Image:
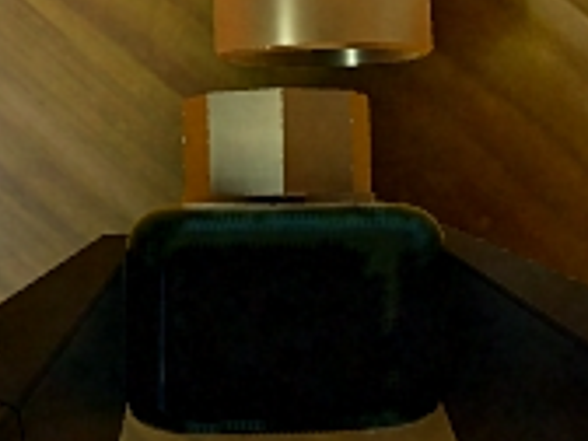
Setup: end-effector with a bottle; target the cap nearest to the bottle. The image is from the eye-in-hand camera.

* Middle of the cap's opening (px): (324, 58)
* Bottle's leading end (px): (276, 95)
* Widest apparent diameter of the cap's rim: 192 px
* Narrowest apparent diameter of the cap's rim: 17 px
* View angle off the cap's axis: 85°
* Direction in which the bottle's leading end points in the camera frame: [0.00, -0.99, 0.10]
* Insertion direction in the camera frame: [-0.02, -1.00, 0.02]
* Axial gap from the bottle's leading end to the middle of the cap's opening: 5.2 mm
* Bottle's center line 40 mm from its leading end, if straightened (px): (278, 379)
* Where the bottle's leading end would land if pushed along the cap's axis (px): (275, 58)
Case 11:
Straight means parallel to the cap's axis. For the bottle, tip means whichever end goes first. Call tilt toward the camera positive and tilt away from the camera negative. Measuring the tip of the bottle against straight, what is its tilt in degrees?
-5°
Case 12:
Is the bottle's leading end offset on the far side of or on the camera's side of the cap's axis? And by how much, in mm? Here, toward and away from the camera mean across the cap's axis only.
Hard to tell from this view: probably between 8.0 mm to the camera's side and 15.0 mm to the far side. A closer look or another angle would help.
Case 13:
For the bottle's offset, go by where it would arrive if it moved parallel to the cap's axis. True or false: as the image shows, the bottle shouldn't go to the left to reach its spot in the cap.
True
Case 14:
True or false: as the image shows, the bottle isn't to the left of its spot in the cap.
False
